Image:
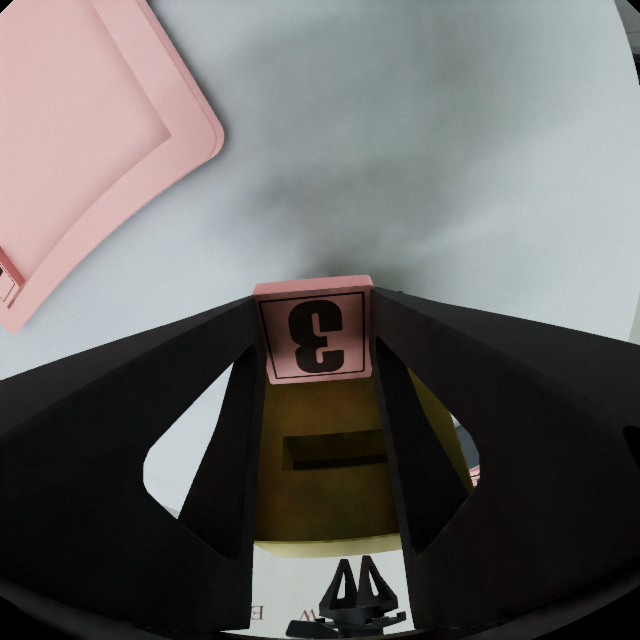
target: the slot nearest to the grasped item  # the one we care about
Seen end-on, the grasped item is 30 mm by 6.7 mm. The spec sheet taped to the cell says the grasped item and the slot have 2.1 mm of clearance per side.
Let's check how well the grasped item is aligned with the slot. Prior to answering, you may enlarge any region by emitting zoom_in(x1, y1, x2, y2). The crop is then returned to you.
zoom_in(160, 230, 450, 520)
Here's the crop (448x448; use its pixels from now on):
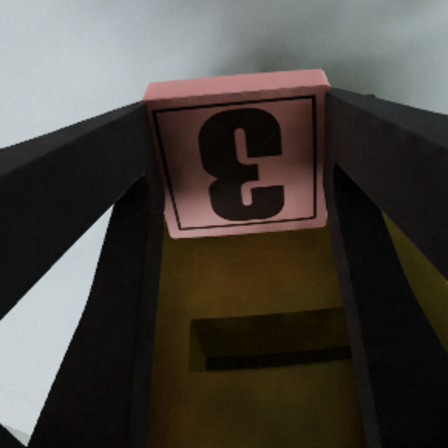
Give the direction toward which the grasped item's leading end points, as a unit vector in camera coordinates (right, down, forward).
[0.07, 0.84, 0.54]
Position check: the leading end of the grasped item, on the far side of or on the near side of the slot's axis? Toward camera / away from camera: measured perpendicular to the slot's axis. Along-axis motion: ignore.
far side
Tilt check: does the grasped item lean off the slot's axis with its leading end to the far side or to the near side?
near side
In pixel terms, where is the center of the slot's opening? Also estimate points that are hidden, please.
(283, 339)
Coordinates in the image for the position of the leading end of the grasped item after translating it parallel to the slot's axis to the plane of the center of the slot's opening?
(251, 246)
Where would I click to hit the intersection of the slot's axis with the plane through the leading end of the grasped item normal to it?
(282, 318)
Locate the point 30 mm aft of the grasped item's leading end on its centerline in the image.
(234, 83)
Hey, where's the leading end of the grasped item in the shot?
(247, 222)
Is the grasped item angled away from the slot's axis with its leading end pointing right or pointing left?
left
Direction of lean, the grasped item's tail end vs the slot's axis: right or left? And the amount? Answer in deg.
right, 1.8°
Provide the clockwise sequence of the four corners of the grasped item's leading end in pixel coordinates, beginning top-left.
(173, 215), (321, 204), (326, 227), (170, 239)
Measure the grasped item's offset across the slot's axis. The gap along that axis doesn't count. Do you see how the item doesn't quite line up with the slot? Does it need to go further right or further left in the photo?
It needs to go further right.
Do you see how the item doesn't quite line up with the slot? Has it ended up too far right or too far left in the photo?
It's ended up too far left.
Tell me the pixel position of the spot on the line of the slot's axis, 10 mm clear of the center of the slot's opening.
(281, 312)
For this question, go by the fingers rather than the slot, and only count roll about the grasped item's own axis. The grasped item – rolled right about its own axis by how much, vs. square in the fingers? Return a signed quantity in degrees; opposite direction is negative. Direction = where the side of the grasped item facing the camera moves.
+0.9
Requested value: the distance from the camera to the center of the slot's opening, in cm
8.7 cm
